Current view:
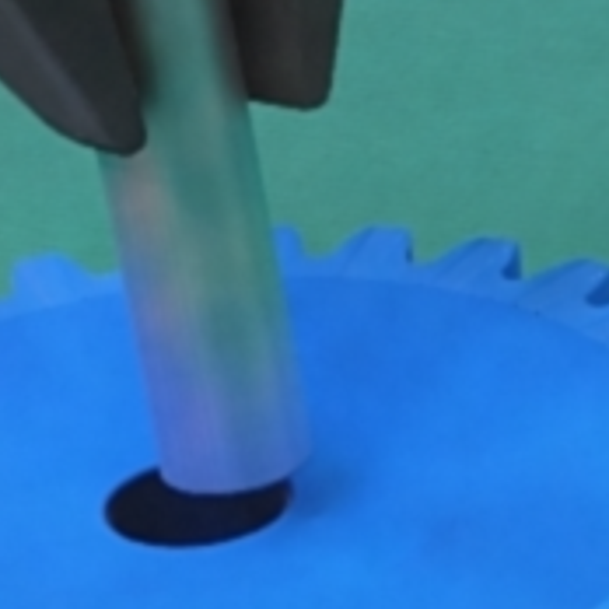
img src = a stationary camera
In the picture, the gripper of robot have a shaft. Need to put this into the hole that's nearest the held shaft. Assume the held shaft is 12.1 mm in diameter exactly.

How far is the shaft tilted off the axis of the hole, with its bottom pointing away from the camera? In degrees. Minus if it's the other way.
-3.1
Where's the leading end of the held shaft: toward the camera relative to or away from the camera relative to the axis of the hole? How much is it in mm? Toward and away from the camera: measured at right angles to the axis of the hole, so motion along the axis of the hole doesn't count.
toward, 2.1 mm
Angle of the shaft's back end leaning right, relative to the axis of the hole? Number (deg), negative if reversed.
-3.8
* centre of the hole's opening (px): (197, 501)
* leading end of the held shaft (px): (238, 462)
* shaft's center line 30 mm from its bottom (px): (168, 111)
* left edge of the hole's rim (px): (108, 512)
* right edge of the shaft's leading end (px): (314, 448)
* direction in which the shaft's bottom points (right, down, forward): [0.15, 0.90, 0.41]
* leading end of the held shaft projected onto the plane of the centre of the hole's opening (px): (243, 508)
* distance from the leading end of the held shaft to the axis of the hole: 4.1 mm
